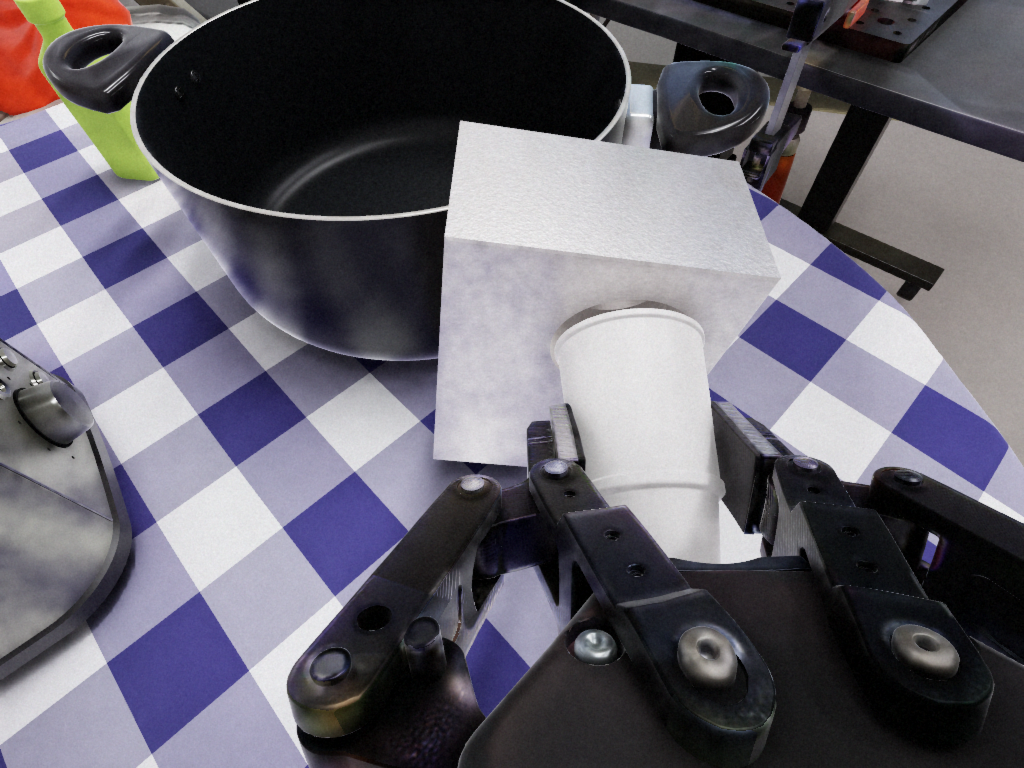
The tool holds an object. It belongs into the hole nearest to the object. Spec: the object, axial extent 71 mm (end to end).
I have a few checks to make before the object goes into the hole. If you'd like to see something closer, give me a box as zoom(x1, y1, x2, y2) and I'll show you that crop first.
zoom(410, 170, 860, 620)
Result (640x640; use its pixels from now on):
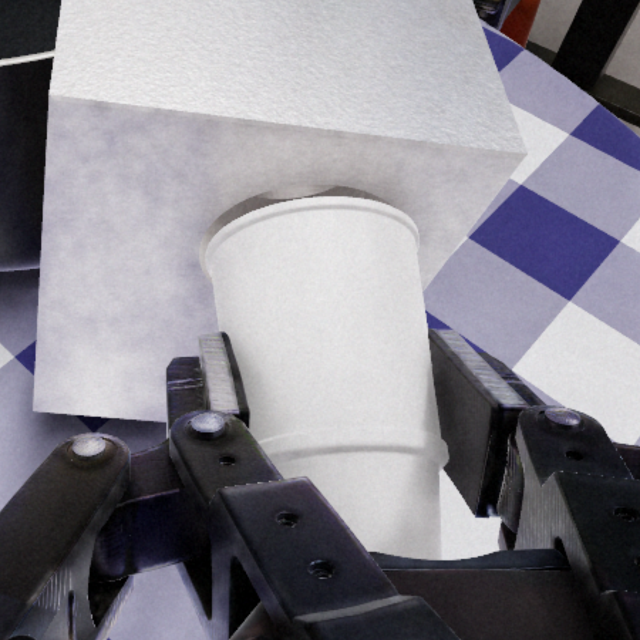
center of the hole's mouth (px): [303, 253]
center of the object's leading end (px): [309, 250]
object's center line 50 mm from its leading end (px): [338, 476]
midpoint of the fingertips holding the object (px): [319, 366]
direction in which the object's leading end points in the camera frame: [-0.02, -0.91, 0.42]
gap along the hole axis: 5 mm
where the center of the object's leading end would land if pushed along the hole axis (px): [307, 232]
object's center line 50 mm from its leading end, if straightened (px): [336, 462]
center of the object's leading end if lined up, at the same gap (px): [305, 271]
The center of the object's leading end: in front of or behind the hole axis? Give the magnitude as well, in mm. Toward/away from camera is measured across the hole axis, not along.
in front, 8 mm
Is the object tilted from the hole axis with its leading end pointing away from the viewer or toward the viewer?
toward
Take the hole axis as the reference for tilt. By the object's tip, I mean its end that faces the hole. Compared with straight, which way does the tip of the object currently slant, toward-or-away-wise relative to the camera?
Toward the camera
